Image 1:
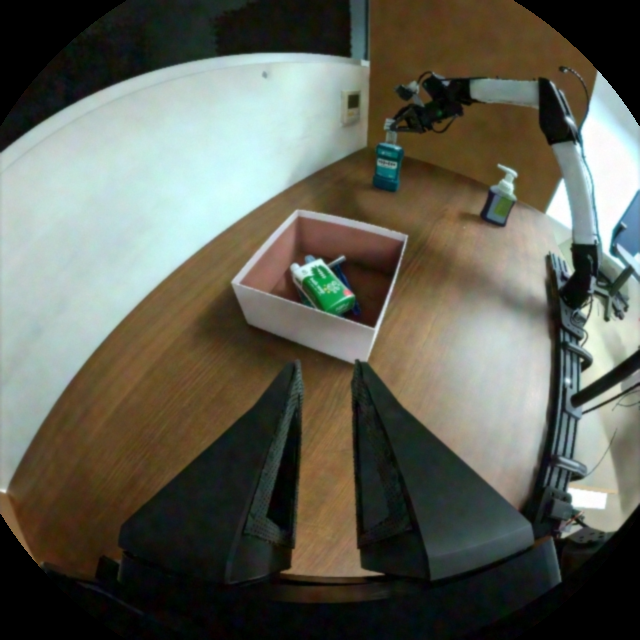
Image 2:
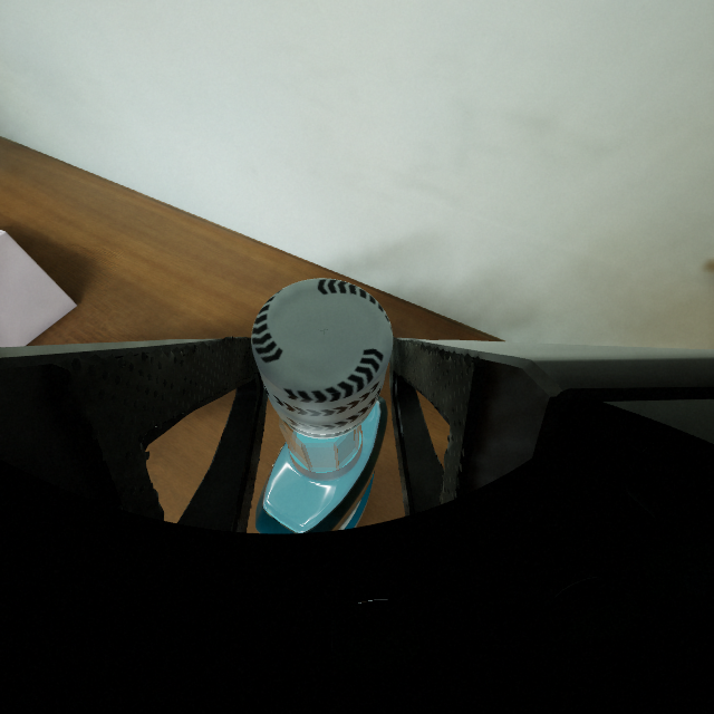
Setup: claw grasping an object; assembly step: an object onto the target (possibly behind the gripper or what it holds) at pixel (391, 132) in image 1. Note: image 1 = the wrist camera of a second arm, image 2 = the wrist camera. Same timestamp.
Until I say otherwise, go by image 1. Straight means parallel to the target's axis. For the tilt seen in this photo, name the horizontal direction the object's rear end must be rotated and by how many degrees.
Left, 7°

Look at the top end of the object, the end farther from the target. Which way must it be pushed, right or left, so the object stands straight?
Left

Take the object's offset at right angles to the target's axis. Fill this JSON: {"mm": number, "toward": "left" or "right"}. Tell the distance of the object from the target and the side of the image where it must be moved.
{"mm": 5.8, "toward": "right"}

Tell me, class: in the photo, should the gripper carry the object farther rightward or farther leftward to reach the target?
It should carry it farther rightward.

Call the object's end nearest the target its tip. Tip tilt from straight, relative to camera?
5° toward the camera.

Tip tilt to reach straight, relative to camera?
5° away from the camera.
